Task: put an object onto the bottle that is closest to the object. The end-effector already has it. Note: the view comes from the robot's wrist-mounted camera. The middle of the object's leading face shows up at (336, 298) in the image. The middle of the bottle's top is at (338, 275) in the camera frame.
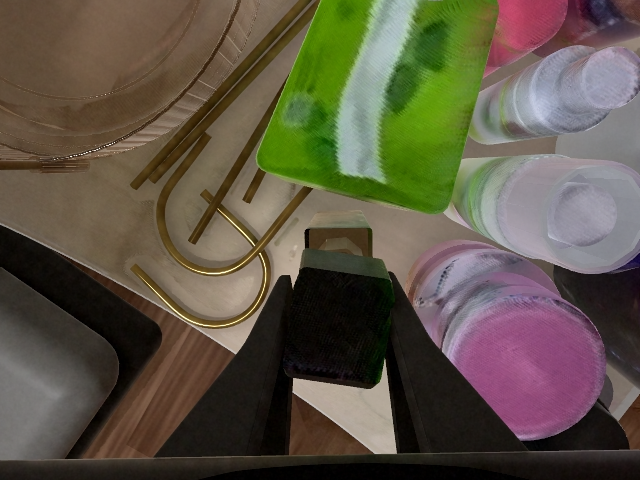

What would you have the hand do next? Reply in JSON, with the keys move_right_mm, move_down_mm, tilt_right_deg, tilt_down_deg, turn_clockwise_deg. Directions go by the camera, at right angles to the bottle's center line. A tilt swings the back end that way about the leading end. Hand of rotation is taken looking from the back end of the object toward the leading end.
{"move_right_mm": 0.2, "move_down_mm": 0.3, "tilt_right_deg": -1, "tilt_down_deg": 1, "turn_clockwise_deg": 0}
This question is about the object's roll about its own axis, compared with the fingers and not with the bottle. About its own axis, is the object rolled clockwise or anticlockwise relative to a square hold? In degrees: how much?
Clockwise, 10.8 degrees
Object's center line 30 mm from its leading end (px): (337, 328)
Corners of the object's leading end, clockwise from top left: (302, 247), (385, 259), (370, 348), (290, 336)
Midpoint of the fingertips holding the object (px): (336, 284)
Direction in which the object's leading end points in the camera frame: [0.03, -0.15, 0.99]
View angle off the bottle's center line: 13.4 degrees
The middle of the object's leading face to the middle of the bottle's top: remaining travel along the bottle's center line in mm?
Unclear when looking along the axis: roughly 27 to 48 mm. A side view would help.
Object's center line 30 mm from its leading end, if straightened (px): (335, 329)
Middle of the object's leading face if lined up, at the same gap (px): (337, 299)
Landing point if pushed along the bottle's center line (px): (337, 275)
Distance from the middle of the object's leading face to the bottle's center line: 0.4 mm
